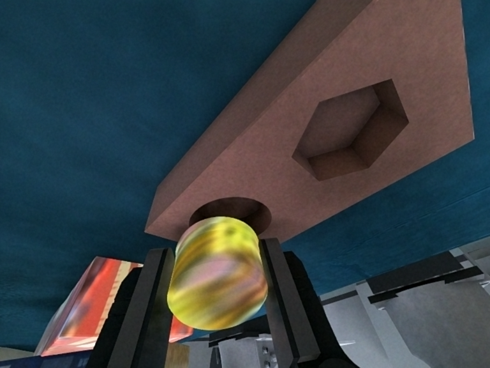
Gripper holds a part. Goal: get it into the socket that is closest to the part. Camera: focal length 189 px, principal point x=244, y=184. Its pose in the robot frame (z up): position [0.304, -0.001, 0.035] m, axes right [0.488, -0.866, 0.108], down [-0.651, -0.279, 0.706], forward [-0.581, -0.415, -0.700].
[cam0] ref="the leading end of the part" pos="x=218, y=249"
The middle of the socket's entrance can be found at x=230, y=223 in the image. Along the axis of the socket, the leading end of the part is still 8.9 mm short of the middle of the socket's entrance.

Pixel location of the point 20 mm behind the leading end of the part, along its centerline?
x=218, y=292
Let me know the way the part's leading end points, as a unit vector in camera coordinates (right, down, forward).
[-0.13, -0.41, 0.90]
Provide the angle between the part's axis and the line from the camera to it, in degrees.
43 degrees
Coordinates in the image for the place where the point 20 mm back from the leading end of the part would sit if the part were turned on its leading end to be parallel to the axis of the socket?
x=218, y=302
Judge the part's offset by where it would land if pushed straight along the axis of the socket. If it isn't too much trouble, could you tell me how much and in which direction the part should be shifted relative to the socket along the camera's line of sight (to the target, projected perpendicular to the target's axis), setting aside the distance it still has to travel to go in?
5.5 mm toward the camera
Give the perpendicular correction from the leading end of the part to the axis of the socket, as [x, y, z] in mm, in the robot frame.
[7.5, -2.9, 0.0]
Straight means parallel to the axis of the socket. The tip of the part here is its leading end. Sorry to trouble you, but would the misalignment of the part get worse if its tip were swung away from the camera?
Yes
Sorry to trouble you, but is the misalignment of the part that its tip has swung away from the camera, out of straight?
Yes
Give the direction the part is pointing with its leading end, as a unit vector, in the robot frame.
[-0.31, -0.15, -0.94]
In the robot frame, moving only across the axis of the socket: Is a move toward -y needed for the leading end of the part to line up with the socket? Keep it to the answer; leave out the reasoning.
Yes
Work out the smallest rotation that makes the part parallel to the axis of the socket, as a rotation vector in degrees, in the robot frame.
[9, -18, 0]
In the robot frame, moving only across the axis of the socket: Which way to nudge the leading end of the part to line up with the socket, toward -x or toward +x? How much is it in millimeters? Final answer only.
+x, 7.5 mm
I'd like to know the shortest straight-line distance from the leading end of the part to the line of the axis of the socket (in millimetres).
8.0 mm
